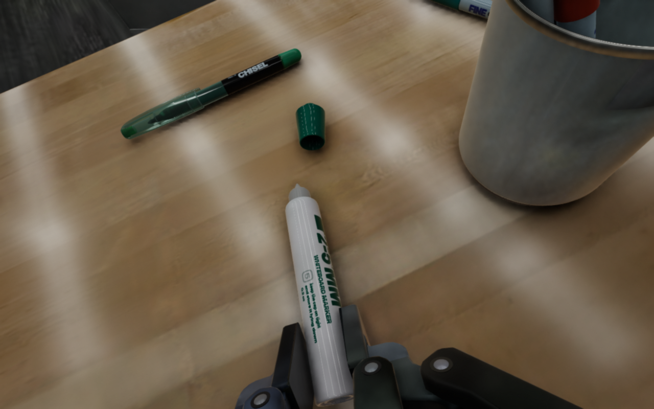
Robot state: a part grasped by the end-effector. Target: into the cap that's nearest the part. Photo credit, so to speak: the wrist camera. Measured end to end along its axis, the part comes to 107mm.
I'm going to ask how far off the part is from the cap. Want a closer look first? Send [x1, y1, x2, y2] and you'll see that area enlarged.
[220, 100, 400, 280]
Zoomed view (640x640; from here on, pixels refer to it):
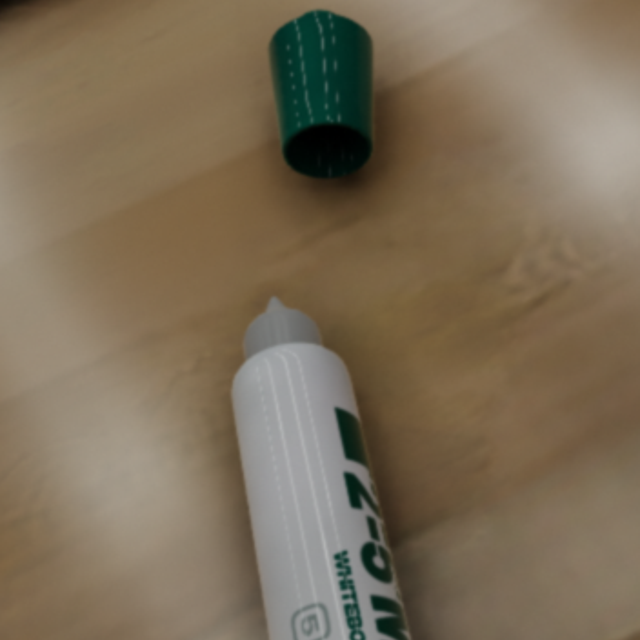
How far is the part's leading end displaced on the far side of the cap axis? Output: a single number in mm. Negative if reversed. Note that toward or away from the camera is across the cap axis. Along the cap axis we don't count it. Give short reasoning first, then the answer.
Leading end at (273, 299), cap at (327, 151)
Gap along the axis ≈ 26.3 mm
Pushed straight in, it lands at (268, 163)
Its miss has a component of 8.9 px farther from the camera
Scale that way ≈ 3.78 px/mm
Offset = 8.9 / 3.78 = 2.4 mm
Final answer: 2.4
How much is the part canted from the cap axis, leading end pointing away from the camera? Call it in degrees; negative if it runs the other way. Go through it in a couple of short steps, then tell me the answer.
If it were straight, the part would be seen about 59° from end-on
It's seen about 50° from end-on
Its tail end leans 59 - 50 = 9° closer to the camera, so its leading end points farther from the camera
Final answer: 9
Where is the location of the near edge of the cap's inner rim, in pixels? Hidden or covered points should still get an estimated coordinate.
(327, 124)
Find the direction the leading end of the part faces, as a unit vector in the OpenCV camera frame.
[-0.20, -0.79, 0.59]
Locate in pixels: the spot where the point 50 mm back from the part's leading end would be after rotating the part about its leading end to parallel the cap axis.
(286, 612)
